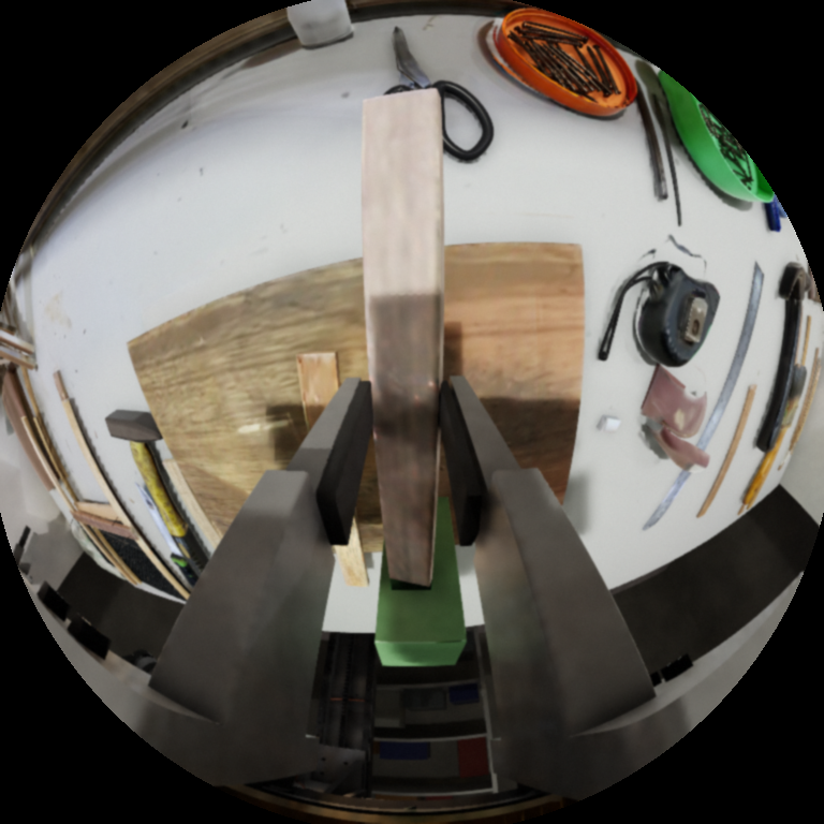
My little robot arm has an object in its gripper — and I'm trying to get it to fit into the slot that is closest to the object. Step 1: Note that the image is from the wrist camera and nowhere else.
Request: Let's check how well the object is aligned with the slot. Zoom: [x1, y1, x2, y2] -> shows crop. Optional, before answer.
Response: [350, 480, 470, 600]
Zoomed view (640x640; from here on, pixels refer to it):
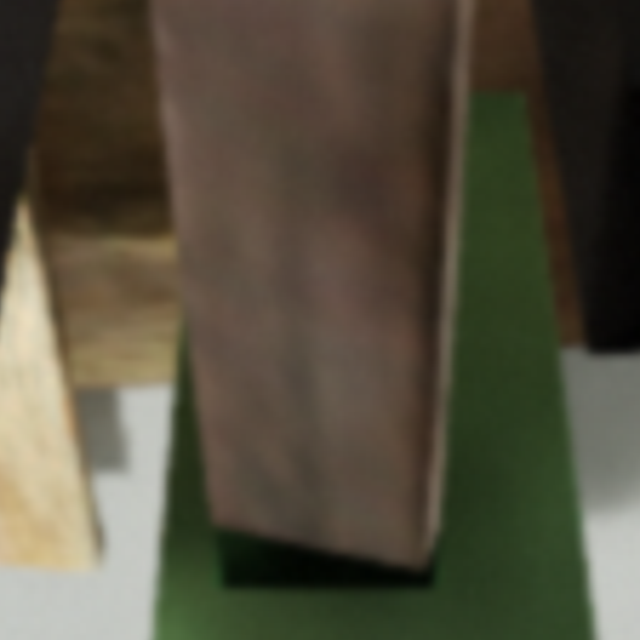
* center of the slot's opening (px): x=328, y=560
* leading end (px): x=324, y=525
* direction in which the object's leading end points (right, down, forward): [0.01, 0.90, 0.45]
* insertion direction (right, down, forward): [0.00, 0.90, 0.44]
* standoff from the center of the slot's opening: 3.5 mm
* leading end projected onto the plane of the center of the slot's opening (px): x=325, y=544
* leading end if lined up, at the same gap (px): x=328, y=541
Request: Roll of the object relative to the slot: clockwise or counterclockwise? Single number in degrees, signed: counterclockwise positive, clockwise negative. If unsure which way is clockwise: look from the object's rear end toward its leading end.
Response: -15
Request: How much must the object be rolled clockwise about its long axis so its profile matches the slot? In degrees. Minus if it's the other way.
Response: -15
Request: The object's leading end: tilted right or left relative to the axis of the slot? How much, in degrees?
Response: 1° right
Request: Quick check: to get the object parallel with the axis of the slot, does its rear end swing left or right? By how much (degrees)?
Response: 1° right
